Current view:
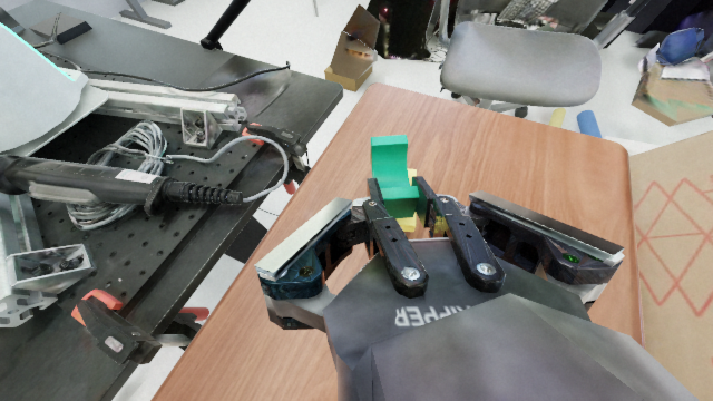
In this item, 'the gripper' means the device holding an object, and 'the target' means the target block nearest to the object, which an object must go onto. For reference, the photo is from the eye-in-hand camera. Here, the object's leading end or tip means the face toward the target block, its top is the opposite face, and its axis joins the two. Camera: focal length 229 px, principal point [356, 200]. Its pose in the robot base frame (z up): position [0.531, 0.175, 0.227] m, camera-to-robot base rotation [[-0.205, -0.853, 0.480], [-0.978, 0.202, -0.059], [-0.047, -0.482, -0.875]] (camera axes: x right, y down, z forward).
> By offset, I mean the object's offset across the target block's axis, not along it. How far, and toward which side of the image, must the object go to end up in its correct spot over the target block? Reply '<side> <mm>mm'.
right 10.2mm
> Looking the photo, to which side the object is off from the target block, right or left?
Left
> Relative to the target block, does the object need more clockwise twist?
Yes.
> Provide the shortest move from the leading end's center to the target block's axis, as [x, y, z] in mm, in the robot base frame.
[0.5, -11.5, 0.0]
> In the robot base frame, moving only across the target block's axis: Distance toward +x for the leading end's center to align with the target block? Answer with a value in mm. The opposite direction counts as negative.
0.5
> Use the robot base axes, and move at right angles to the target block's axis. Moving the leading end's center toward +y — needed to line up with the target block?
no
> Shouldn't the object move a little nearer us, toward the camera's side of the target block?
No
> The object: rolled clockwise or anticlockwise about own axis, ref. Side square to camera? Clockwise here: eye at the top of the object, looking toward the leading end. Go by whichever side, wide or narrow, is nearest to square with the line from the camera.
anticlockwise
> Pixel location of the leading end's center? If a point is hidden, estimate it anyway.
[390, 187]
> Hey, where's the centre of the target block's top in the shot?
[400, 194]
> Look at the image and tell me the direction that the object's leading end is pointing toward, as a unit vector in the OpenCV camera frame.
[0.05, 0.52, 0.86]
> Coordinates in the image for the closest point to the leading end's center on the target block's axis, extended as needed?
[403, 184]
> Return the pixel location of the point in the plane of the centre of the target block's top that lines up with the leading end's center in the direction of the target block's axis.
[388, 197]
